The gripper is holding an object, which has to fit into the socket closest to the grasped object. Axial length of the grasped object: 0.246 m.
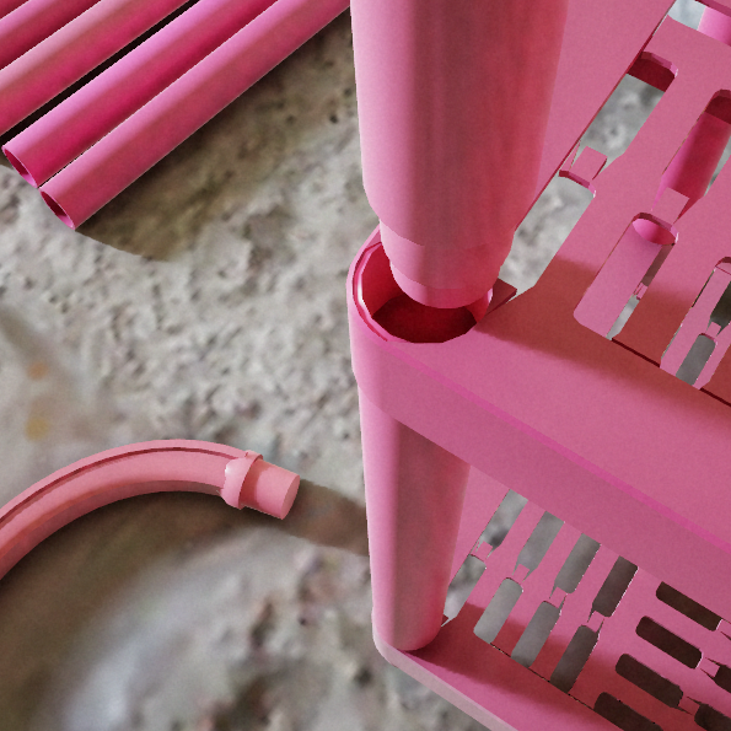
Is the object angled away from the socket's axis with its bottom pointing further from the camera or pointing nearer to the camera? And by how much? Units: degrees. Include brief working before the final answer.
If it were straight, the object would be seen about 30° from end-on
It's seen about 29° from end-on
Its upper end leans 30 - 29 = 1° nearer to the camera, so its bottom points further from the camera
Answer: further, 1°

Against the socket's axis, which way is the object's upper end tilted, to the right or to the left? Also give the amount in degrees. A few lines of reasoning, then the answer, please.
Bottom at [445, 259]
50 mm back along its center line: [456, 57]
If it were straight, that would be at [462, 54]
The difference has a component of 6.6 px to the left
At about 8.22 px/mm, that's 6.6 / 8.22 = 0.8 mm
Its upper end leans asin(0.8 / 50) = 1° that way, so its bottom points to the right
Answer: left, 1°

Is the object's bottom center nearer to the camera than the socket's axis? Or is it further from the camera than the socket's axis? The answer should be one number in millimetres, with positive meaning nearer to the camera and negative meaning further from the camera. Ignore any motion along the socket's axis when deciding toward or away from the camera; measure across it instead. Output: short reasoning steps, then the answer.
Bottom at [445, 259], socket at [426, 285]
Gap along the axis ≈ 3.0 mm
Pushed straight in, it lands at [444, 268]
Its miss has a component of 18.2 px further from the camera
Scale that way ≈ 5.35 px/mm
Offset = 18.2 / 5.35 = 3.4 mm
Answer: -3.4

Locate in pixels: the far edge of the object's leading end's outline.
[448, 211]

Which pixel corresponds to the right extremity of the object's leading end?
[501, 262]

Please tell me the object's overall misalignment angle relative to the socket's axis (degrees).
1°
